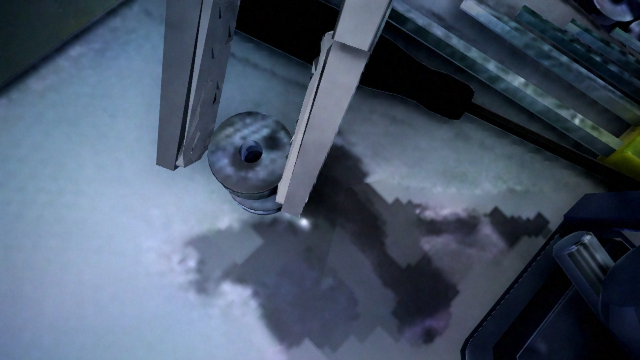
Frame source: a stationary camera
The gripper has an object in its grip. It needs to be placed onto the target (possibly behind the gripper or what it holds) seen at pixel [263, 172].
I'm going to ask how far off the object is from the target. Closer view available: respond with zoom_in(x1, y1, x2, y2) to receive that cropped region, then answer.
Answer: zoom_in(150, 90, 320, 260)
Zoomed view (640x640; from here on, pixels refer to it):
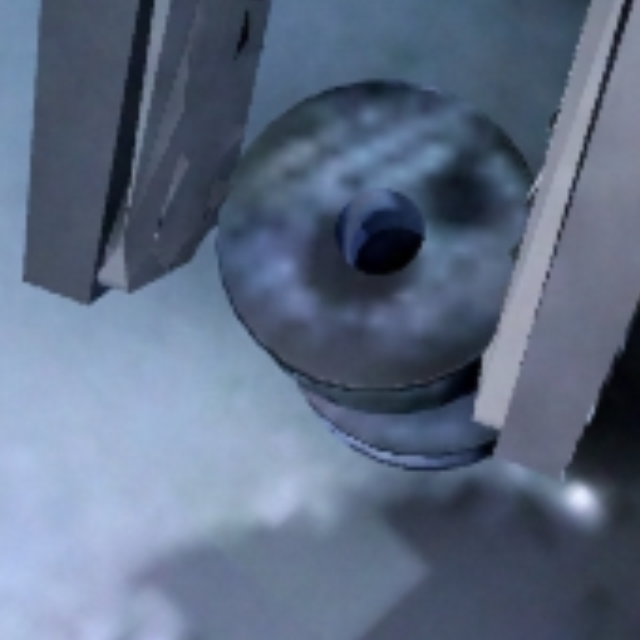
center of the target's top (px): (427,311)
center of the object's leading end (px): (395,266)
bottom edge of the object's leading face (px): (390,416)
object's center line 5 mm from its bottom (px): (387,247)
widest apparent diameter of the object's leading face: 304 px
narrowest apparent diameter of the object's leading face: 288 px

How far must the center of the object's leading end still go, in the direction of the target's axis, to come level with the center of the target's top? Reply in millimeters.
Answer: Hard to tell when looking along the axis: roughly 0 to 7 mm. A look from the side would help.
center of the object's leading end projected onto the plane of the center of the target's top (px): (398,279)

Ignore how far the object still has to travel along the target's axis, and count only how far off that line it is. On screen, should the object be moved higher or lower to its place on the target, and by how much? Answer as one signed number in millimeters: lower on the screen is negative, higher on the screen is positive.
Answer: -2.4 mm

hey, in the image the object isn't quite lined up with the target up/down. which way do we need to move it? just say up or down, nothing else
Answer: down

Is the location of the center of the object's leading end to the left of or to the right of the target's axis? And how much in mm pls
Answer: left, 2.3 mm

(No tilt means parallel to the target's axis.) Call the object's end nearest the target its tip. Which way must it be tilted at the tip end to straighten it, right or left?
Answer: left
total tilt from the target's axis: 4.0°
